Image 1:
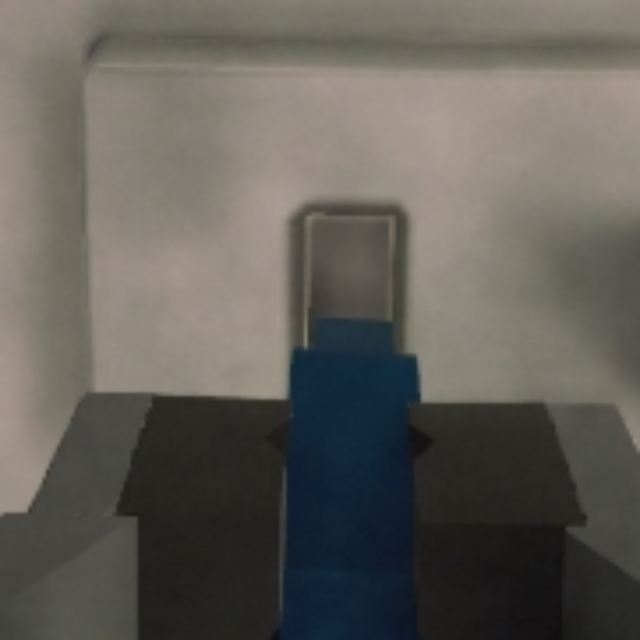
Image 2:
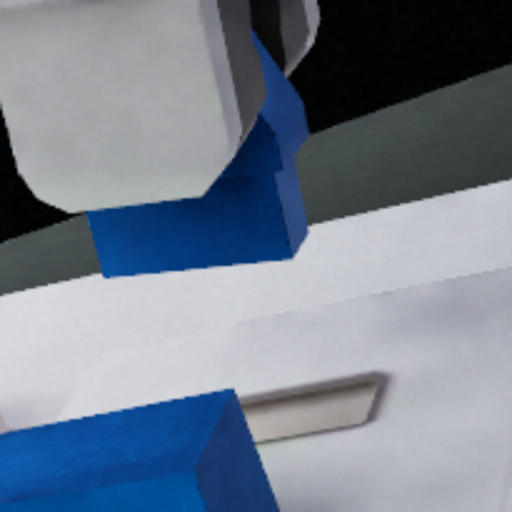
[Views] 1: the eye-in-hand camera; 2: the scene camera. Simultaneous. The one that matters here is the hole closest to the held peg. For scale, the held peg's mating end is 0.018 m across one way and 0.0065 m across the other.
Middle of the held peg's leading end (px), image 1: [353, 421]
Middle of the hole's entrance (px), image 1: [349, 312]
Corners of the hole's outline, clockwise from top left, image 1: [305, 214], [397, 215], [392, 406], [304, 404]
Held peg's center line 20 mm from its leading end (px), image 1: [353, 580]
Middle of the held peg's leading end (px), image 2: [205, 256]
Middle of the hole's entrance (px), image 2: [266, 417]
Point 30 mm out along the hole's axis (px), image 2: [156, 120]
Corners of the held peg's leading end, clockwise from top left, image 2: [122, 253], [309, 232], [295, 259], [103, 279]
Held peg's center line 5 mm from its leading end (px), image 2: [193, 204]
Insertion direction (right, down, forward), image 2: [0.37, 0.90, 0.22]
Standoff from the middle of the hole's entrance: 16.7 mm
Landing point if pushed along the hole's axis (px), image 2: [265, 418]
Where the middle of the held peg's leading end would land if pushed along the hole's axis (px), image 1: [351, 312]

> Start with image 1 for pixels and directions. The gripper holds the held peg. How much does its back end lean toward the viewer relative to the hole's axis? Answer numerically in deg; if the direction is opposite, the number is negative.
7

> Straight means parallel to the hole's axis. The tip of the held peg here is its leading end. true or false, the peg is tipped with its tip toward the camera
false

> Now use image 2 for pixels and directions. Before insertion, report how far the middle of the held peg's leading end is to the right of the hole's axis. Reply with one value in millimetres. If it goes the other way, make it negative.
-0.1
